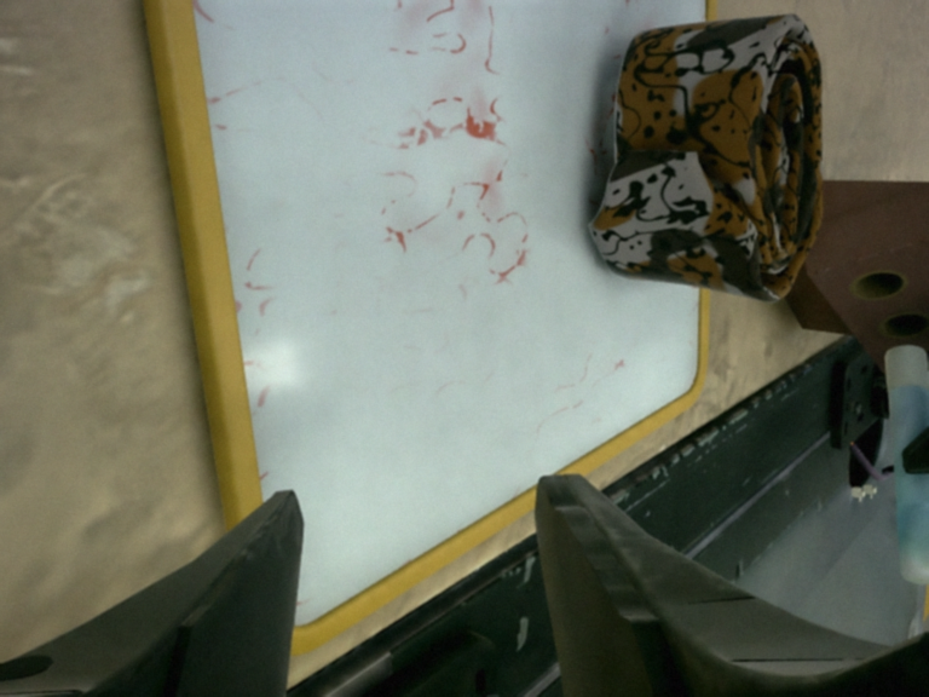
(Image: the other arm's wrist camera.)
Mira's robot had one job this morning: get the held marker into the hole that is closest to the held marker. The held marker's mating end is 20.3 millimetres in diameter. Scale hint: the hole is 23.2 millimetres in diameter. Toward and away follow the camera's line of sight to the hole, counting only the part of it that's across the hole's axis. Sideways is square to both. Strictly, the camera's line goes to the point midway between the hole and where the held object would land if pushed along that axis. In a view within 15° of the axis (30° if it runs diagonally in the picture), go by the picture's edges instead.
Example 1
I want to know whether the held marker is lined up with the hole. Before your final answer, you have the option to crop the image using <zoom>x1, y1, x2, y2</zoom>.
<zoom>749, 280, 929, 460</zoom>
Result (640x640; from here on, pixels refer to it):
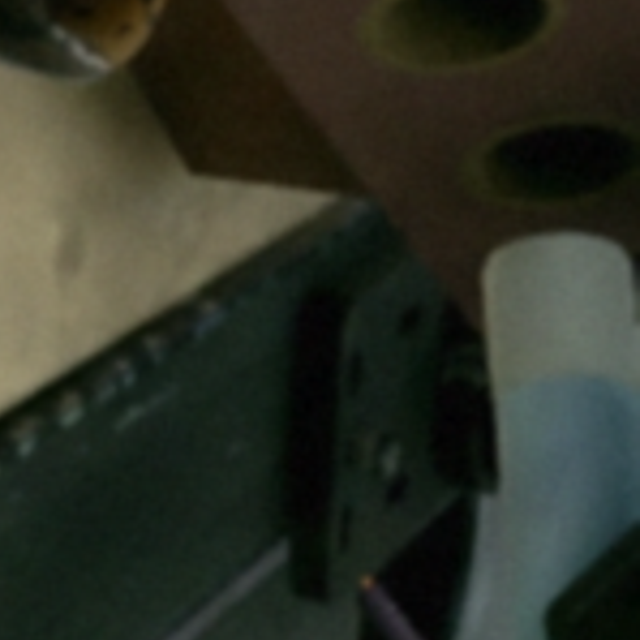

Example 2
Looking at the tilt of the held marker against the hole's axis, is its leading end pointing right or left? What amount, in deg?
Right, 4 degrees

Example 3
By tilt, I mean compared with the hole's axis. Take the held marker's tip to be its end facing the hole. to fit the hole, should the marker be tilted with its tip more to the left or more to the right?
left
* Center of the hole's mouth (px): (556, 163)
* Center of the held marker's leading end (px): (555, 261)
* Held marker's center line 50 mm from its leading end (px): (582, 552)
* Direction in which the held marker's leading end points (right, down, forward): [0.18, -0.86, 0.48]
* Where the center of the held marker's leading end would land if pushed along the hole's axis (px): (538, 160)
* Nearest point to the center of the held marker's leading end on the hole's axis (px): (574, 264)
